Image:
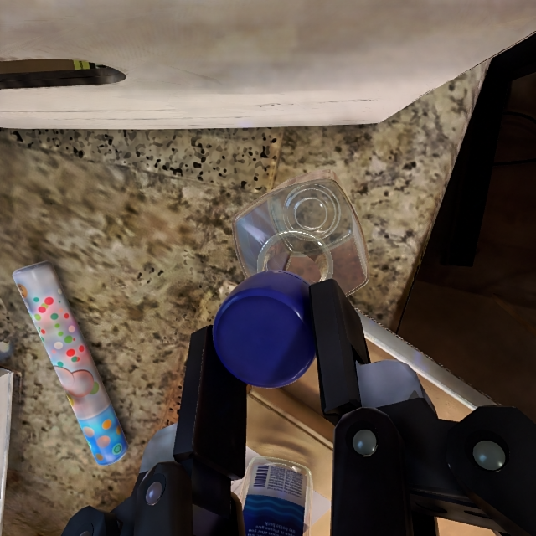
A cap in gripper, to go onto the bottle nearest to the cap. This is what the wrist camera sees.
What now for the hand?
Tilt the cap's rear end 5.7° to the right, pivoting on its leading end. Move the cap 3.9 mm toward the viewer. Then slide it straight on.
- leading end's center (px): [278, 314]
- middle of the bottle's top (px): [290, 281]
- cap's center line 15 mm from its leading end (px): [267, 332]
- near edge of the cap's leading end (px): [291, 271]
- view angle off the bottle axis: 19.2°
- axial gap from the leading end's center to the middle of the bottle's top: 23.2 mm
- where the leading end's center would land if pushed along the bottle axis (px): [286, 289]
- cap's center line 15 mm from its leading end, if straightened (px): [271, 335]
